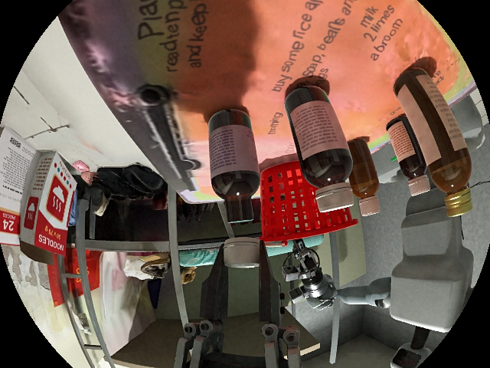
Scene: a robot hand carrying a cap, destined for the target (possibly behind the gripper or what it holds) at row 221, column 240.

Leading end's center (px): [243, 242]
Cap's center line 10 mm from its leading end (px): [243, 254]
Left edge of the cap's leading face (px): [224, 242]
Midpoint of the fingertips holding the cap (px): [243, 242]
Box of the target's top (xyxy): [227, 219, 254, 223]
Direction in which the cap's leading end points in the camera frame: [-0.01, -0.82, 0.57]
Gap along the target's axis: 16.7 mm
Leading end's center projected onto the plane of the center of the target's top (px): [240, 221]
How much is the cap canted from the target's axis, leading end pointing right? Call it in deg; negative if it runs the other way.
6
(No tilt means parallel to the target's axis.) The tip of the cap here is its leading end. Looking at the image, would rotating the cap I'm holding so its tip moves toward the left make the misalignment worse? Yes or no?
No
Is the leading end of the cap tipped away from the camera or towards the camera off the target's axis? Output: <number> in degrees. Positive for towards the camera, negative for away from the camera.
-19
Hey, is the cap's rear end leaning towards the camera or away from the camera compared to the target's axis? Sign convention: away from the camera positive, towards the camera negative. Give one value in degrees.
-19
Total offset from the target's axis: 3.9 mm
